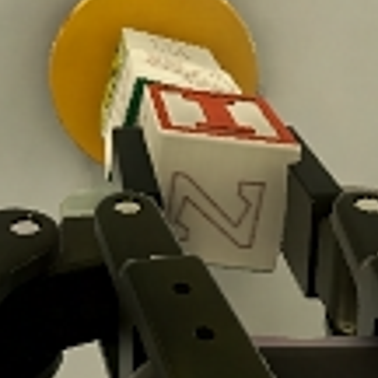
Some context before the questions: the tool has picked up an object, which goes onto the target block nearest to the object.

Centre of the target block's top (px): (177, 143)
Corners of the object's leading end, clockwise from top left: (144, 81), (264, 96), (242, 206), (126, 192)
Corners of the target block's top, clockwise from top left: (135, 73), (252, 104), (217, 212), (104, 182)
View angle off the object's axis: 26°
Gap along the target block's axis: 1.3 mm
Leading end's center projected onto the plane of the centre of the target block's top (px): (193, 143)
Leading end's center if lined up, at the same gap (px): (177, 145)

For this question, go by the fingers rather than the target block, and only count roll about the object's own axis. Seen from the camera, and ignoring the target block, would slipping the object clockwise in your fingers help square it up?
No

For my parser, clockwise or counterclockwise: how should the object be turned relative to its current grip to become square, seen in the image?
counterclockwise

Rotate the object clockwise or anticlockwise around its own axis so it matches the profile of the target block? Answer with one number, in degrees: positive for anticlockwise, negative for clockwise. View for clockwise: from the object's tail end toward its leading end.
-7

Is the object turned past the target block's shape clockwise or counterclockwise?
counterclockwise

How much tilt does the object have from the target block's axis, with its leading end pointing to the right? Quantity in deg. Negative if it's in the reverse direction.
-1
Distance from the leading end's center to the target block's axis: 4.2 mm
